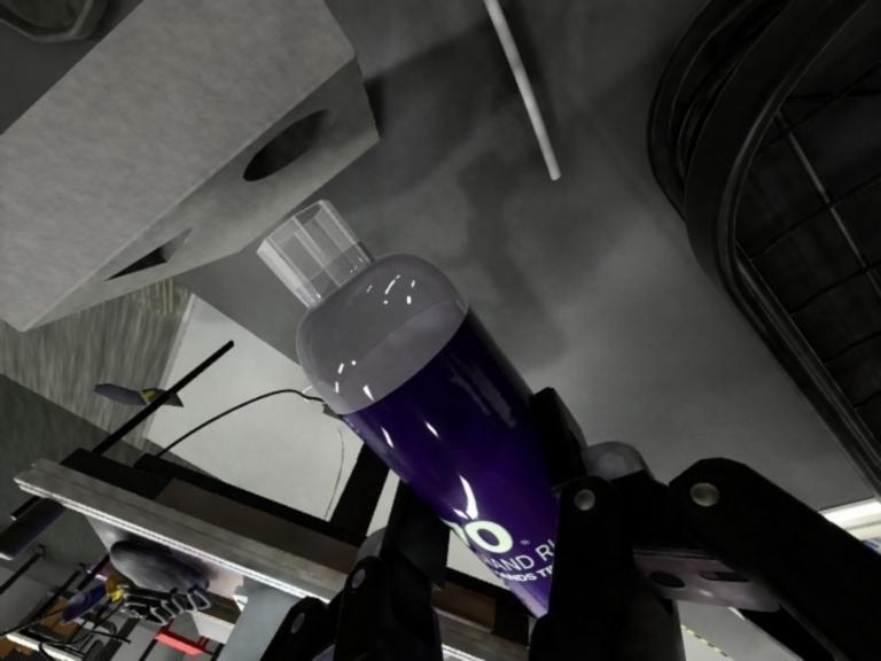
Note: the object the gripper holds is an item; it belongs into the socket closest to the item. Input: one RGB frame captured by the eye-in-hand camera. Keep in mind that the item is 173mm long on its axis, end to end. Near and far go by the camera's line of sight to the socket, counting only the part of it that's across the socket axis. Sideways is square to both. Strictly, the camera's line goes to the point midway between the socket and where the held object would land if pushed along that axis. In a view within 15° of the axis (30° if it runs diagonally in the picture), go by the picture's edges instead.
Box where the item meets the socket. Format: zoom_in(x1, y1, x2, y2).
zoom_in(40, 0, 560, 520)
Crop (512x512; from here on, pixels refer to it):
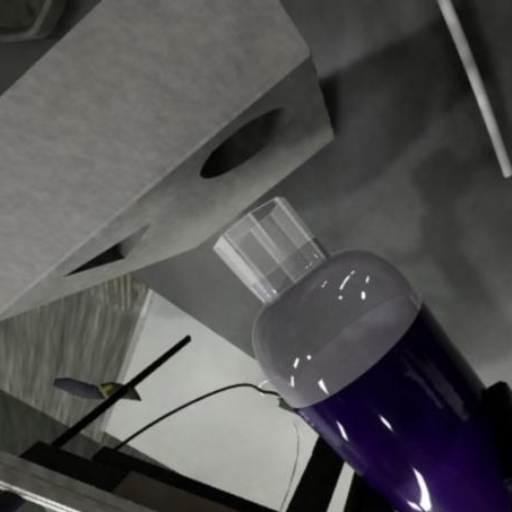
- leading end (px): (249, 222)
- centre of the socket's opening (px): (247, 144)
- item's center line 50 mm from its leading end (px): (370, 366)
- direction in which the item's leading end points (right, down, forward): [-0.58, -0.75, -0.30]
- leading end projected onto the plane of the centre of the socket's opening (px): (208, 173)
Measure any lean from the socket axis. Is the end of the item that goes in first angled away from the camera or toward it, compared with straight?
away
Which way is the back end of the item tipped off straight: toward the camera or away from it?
The back end is tipped toward the camera.
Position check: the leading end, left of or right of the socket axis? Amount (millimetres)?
left, 11.3 mm
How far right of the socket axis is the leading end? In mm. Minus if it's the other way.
-11.3
